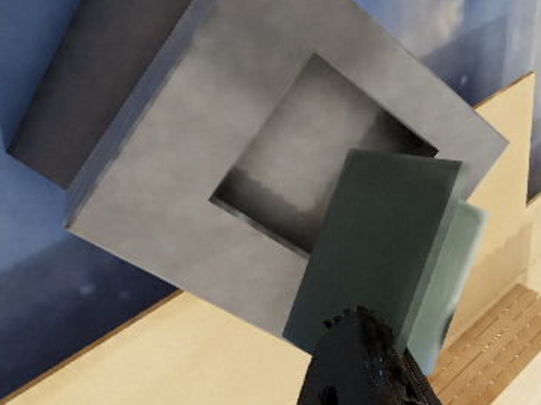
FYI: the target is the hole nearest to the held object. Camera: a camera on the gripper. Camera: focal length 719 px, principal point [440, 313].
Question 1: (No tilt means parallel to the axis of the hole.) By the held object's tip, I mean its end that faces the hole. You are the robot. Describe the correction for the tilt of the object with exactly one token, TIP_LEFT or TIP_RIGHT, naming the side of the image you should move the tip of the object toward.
TIP_RIGHT
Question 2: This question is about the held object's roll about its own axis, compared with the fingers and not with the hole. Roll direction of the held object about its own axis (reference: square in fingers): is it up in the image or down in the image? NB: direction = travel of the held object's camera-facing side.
Up
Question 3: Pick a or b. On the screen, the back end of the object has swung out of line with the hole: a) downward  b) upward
b
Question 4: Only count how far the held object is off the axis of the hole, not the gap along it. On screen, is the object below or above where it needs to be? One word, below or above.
below
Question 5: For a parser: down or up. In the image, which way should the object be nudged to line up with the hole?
up
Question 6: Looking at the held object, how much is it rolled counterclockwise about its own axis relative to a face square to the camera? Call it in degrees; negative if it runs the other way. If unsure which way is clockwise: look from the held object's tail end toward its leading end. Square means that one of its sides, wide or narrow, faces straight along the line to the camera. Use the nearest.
0
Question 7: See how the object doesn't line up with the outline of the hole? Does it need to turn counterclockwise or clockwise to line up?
clockwise
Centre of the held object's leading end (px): [390, 269]
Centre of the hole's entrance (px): [329, 174]
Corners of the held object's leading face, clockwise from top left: [348, 147], [485, 212], [426, 373], [281, 336]
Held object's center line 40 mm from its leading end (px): [493, 307]
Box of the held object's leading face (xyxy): [281, 147, 485, 373]
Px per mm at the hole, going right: 3.7
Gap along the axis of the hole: 30 mm
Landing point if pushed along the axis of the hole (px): [353, 229]
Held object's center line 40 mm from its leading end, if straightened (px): [460, 345]
